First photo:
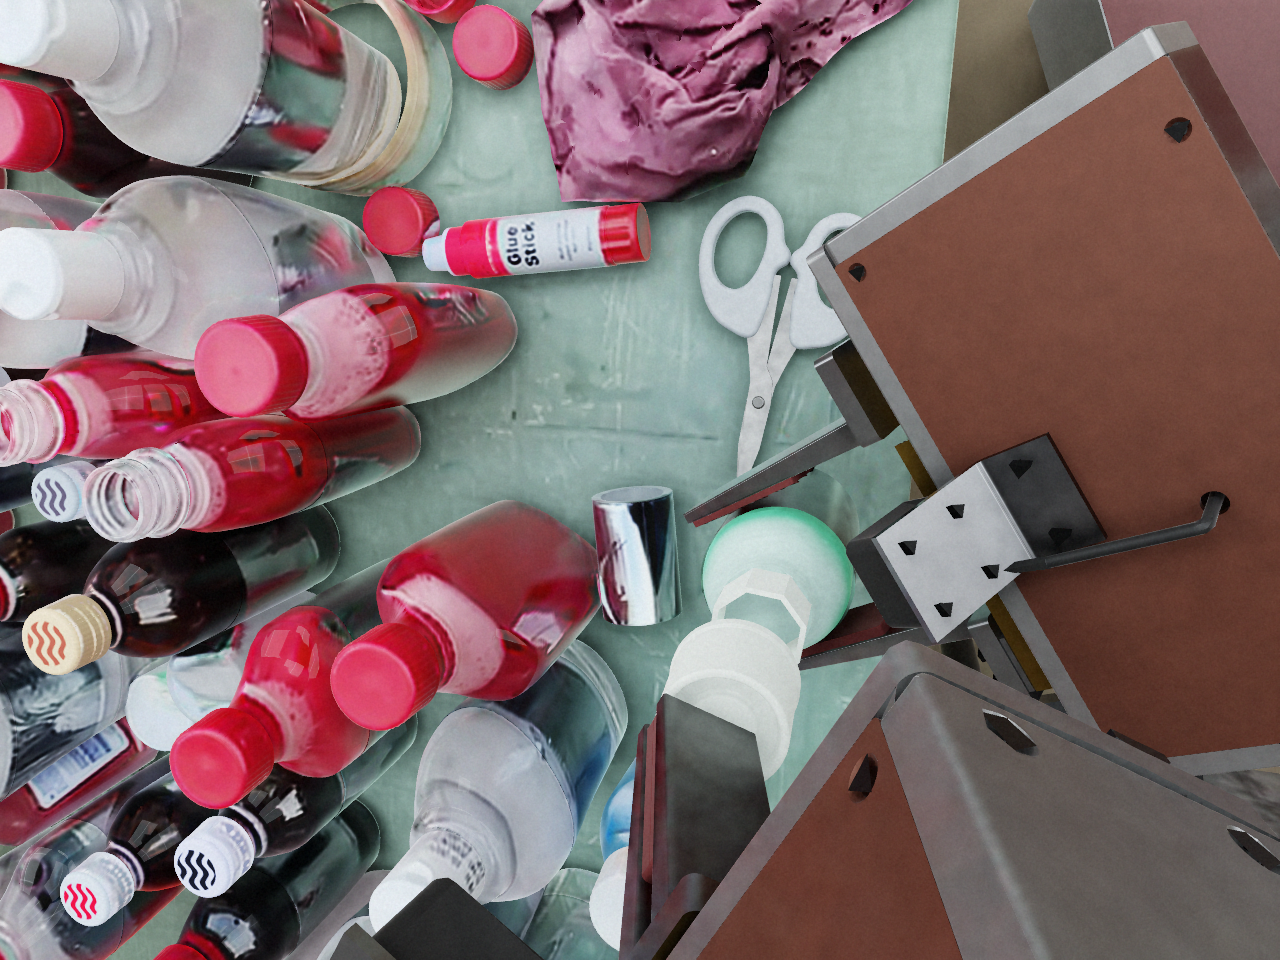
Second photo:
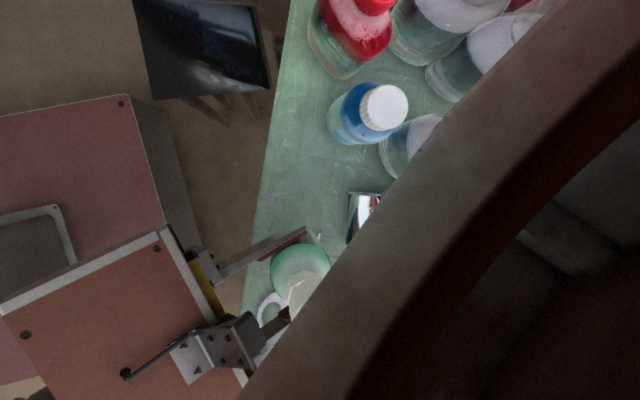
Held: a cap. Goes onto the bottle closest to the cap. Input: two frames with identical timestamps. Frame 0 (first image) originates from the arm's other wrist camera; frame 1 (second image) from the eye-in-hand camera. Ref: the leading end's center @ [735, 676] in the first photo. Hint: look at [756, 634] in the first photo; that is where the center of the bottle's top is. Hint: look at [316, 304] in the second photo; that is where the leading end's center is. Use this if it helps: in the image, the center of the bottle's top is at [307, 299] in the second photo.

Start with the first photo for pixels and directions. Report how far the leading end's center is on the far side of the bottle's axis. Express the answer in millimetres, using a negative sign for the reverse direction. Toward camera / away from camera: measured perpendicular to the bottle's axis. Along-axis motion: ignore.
5.1
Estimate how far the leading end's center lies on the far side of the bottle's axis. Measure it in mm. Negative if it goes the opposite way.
5.1
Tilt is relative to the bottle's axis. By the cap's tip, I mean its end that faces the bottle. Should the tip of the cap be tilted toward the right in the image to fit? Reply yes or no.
yes
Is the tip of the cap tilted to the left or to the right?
The tip is tilted to the left.
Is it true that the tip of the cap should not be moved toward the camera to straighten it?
Yes
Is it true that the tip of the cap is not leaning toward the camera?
No
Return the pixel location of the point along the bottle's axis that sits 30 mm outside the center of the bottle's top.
[739, 682]
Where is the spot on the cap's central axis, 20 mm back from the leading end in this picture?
[724, 718]
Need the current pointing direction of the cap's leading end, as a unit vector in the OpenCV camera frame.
[0.22, -0.26, 0.94]
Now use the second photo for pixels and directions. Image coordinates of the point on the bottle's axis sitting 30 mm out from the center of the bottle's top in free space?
[313, 322]
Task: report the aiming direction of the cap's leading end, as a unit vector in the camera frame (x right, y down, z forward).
[-0.12, -0.06, 0.99]
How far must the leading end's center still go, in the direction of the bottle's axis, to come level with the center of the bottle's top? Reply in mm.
17.0 mm
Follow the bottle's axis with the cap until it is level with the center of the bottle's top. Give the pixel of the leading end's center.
[313, 292]
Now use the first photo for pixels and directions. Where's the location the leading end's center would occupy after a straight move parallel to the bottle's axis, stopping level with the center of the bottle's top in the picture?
[745, 649]
